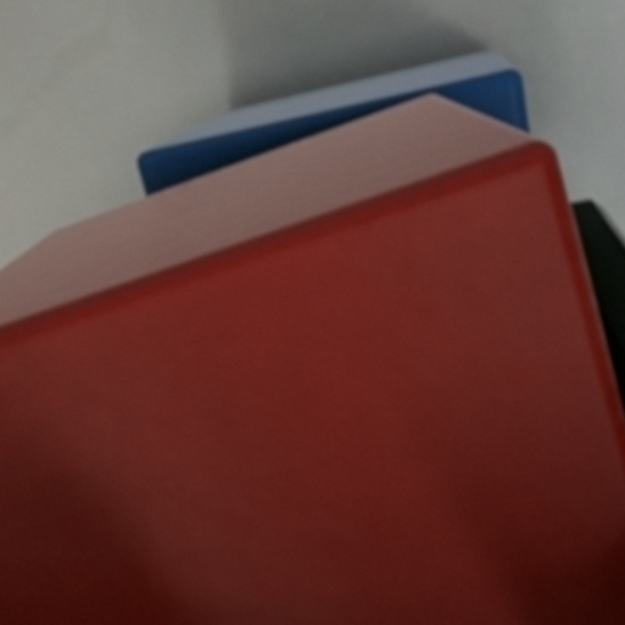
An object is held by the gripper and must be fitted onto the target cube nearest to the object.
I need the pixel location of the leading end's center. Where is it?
(302, 339)
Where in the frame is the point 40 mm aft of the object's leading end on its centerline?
(294, 513)
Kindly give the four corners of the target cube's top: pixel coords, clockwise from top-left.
(129, 154), (523, 65), (574, 444), (223, 483)
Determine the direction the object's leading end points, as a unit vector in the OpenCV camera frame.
[0.05, -0.32, 0.95]
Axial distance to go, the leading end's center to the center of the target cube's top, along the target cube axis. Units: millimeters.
7.3 mm
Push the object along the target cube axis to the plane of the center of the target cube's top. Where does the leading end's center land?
(310, 319)
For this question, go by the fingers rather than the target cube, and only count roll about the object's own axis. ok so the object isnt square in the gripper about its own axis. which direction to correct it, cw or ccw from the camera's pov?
cw
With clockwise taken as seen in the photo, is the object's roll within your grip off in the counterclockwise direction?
Yes
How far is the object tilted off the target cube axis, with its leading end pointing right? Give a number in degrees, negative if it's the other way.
-7
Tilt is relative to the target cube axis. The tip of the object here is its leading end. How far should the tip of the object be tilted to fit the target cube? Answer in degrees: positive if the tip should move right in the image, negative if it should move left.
+7°
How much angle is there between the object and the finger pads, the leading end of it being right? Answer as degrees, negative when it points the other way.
0
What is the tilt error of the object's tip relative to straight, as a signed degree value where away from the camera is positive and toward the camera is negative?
+5°
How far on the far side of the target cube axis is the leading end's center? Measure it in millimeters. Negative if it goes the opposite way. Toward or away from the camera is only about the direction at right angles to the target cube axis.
4.5
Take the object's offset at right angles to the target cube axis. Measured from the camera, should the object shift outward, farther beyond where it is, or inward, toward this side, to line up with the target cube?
Inward
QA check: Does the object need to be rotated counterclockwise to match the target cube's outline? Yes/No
No
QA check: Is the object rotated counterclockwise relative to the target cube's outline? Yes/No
Yes
